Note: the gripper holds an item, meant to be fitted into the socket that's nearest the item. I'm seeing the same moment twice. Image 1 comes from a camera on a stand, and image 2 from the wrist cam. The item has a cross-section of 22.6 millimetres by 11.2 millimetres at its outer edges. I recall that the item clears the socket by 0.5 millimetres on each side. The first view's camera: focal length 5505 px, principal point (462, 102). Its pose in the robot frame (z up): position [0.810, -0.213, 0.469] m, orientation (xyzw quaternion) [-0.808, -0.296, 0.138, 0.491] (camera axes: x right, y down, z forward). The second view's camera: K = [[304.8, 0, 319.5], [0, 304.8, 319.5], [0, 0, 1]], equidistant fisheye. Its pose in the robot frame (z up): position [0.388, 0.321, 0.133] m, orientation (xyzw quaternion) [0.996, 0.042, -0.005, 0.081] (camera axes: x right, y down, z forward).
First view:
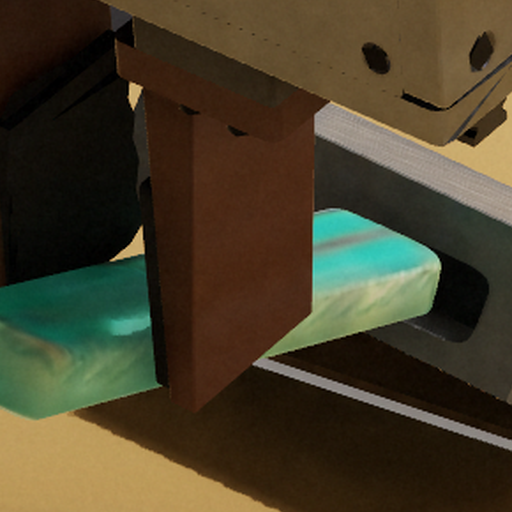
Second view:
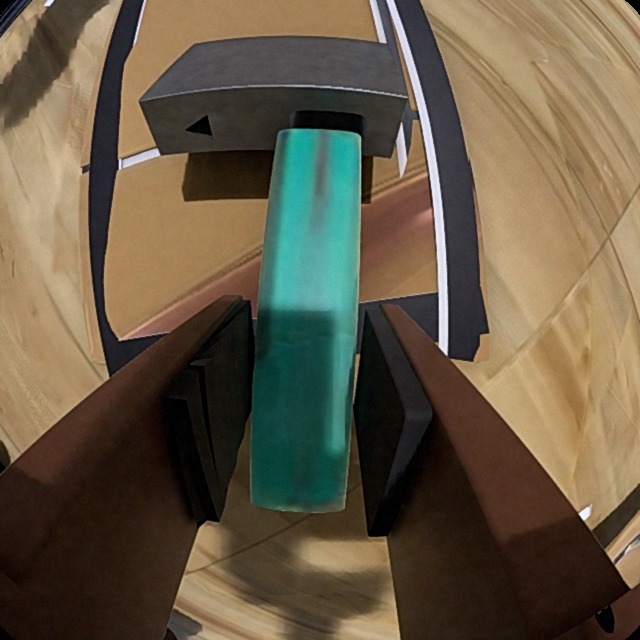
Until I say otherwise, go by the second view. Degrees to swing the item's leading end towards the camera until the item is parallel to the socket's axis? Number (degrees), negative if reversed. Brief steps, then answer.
If it were straight, the item would be seen about 35° from end-on
It's seen about 50° from end-on
Its tail end leans 50 - 35 = 15° away from the camera, so its leading end points towards the camera
Answer: -15
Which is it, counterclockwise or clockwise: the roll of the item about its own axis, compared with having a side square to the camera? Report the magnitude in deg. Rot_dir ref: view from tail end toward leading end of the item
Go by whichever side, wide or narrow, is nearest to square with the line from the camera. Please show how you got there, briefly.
Across its leading end, its midline runs from (281, 136) to (358, 140)
Square to the camera, that would run from (281, 135) to (357, 140)
So it's rolled about 1° counterclockwise
Answer: 1° counterclockwise
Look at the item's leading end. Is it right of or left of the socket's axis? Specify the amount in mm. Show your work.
Leading end at (319, 137), socket at (328, 127)
Gap along the axis ≈ 9.2 mm
Pushed straight in, it lands at (321, 120)
Its miss has a component of 7.7 px left
Scale that way ≈ 3.33 px/mm
Offset = 7.7 / 3.33 = 2.3 mm
Answer: 2.3 mm left
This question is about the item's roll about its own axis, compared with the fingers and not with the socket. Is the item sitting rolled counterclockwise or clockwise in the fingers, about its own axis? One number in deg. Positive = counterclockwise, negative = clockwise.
-1
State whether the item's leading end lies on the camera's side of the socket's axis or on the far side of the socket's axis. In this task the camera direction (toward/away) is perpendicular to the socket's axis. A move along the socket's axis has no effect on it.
camera's side
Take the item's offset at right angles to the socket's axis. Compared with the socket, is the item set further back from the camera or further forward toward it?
Further forward
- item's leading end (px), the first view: (383, 259)
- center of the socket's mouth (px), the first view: (419, 285)
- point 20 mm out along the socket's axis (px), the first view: (353, 272)
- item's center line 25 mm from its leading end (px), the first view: (286, 284)
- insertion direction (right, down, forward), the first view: [0.48, 0.13, 0.87]
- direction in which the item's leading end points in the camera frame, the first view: [0.55, -0.12, 0.82]
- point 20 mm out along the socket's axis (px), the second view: (325, 167)
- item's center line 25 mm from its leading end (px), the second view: (313, 214)
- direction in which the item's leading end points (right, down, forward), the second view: [0.06, -0.99, 0.09]
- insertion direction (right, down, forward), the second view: [0.05, -0.94, 0.35]
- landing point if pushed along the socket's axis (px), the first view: (412, 265)
